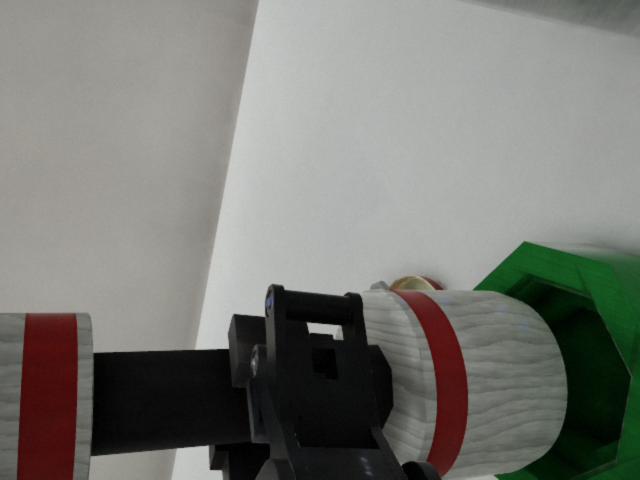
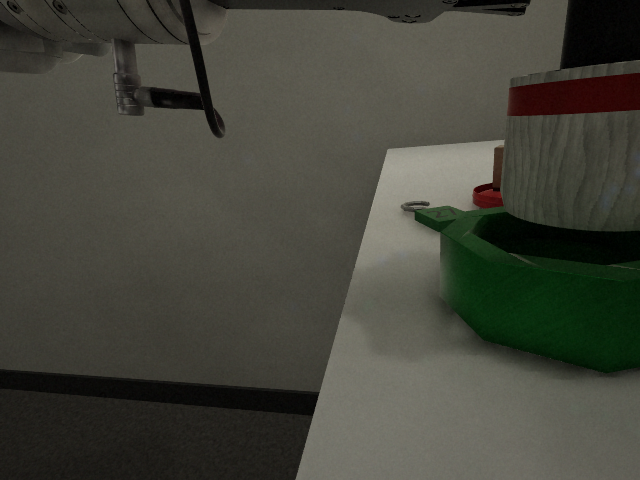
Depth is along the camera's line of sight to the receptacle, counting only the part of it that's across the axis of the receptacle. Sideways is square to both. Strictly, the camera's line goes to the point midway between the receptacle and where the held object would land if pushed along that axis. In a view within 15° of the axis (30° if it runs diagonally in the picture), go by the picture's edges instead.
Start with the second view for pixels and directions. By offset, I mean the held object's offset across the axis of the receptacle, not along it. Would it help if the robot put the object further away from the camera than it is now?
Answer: No
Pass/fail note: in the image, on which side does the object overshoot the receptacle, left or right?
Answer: Right
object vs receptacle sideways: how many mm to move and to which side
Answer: 4.0 mm, left
